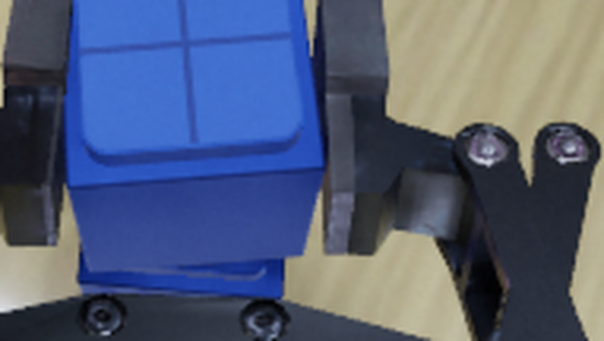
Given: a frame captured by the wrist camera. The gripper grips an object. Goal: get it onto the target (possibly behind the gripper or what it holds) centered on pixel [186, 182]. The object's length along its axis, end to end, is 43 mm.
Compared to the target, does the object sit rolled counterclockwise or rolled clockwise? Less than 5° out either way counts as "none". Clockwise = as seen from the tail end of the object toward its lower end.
counterclockwise

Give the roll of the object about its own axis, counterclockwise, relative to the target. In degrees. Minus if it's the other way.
9

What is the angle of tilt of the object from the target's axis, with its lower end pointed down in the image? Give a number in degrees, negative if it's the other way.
4

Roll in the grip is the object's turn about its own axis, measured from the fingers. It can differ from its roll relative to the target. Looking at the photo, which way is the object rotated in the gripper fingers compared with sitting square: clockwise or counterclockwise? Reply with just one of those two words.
counterclockwise

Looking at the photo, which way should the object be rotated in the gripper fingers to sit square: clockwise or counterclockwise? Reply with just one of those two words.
clockwise

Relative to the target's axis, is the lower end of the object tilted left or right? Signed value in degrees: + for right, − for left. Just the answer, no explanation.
0

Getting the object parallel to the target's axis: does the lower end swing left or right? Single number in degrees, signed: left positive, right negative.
0

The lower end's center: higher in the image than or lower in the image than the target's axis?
higher

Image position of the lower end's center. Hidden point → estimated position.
(187, 162)

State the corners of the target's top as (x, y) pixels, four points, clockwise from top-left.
(107, 91), (280, 104), (271, 277), (89, 263)

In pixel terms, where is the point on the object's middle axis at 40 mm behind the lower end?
(185, 54)

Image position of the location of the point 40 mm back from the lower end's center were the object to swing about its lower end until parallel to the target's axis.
(185, 76)

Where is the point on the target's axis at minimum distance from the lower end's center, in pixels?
(186, 177)

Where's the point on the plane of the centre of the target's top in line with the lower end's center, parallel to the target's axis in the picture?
(187, 167)
